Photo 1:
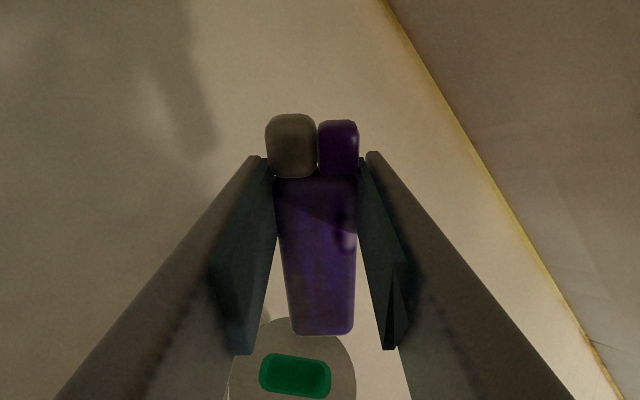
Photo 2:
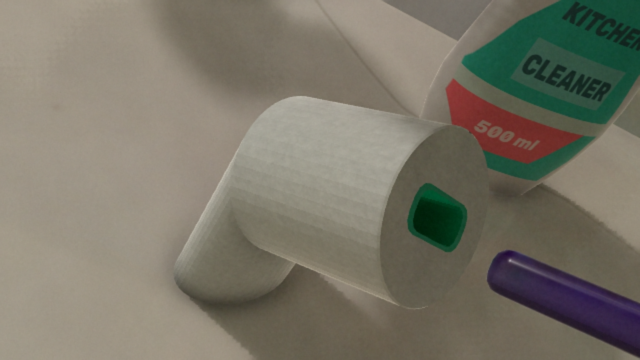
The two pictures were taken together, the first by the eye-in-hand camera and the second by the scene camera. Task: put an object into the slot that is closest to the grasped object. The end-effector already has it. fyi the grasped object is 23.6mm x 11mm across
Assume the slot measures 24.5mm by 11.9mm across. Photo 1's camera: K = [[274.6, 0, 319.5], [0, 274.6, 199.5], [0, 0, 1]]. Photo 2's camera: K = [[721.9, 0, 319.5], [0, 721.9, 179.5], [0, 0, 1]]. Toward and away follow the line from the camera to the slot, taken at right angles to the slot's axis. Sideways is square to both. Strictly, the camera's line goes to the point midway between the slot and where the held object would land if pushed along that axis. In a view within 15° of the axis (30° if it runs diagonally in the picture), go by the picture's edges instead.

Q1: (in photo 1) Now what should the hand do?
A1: Swing the object's tail end 16° right, pivoting on its leading end. Roll it 3° clockwise, as seen from its tail end. Shift the object 3 mm left and 9 mm towards the camera. Then guide it straight in.

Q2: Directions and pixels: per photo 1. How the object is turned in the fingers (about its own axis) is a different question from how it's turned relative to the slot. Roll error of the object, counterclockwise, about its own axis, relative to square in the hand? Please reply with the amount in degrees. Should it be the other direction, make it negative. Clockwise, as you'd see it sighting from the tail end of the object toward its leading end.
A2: 0
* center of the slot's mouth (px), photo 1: [295, 375]
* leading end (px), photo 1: [322, 327]
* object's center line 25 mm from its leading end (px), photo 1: [320, 280]
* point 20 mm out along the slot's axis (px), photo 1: [305, 350]
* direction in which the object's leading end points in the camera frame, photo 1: [0.04, 0.86, 0.51]
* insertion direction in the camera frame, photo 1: [-0.22, 0.80, 0.56]
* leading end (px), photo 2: [495, 267]
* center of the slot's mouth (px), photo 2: [439, 219]
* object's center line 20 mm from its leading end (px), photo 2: [575, 302]
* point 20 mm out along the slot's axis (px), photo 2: [504, 238]
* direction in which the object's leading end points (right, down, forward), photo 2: [-0.82, -0.35, 0.45]
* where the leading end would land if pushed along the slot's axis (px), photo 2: [418, 242]
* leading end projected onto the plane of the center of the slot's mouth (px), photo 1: [310, 356]

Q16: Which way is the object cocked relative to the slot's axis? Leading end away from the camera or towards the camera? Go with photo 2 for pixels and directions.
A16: towards

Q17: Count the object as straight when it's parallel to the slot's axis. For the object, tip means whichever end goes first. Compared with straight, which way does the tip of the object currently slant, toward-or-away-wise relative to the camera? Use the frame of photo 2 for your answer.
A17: Toward the camera
